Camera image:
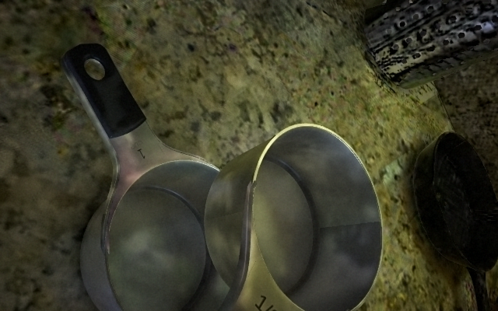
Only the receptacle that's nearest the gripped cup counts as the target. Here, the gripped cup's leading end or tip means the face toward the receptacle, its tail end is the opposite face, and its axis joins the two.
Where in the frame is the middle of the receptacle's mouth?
(195, 246)

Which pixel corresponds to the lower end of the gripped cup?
(265, 225)

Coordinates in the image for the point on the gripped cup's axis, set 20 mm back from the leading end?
(298, 220)

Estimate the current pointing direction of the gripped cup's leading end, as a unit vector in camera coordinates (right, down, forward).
[-0.62, 0.23, 0.75]

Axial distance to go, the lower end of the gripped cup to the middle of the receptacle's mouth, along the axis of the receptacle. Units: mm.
35.8 mm

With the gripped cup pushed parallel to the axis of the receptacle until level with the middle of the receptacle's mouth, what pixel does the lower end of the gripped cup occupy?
(217, 234)

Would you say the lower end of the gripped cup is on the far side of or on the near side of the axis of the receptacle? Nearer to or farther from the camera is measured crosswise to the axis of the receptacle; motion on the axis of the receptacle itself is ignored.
far side

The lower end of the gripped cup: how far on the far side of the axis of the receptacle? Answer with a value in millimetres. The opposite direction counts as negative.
13.7
